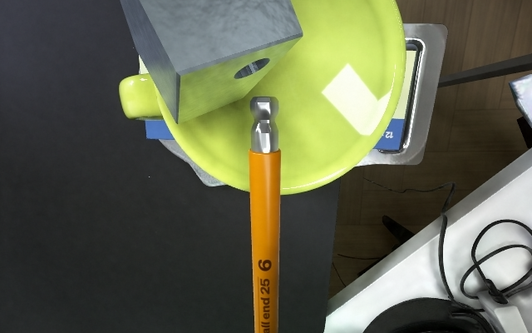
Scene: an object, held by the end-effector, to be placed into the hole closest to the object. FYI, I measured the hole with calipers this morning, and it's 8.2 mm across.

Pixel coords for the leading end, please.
x=264, y=96
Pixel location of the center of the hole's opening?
x=251, y=69
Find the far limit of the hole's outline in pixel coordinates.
x=253, y=73
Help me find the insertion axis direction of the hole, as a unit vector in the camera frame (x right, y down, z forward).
[-0.42, -0.89, -0.18]
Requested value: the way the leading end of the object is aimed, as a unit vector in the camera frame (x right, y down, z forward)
[0.00, -0.94, -0.33]
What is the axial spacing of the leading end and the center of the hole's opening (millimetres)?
5.9 mm
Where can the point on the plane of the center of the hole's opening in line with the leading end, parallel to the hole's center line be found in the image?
x=252, y=69
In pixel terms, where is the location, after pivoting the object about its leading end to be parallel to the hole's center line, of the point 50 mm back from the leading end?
x=347, y=281
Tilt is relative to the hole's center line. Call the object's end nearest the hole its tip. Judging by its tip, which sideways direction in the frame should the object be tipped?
Left
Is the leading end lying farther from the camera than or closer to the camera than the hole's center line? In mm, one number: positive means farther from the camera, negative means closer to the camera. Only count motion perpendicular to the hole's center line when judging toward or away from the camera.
0.5
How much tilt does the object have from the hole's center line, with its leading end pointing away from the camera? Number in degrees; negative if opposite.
-7
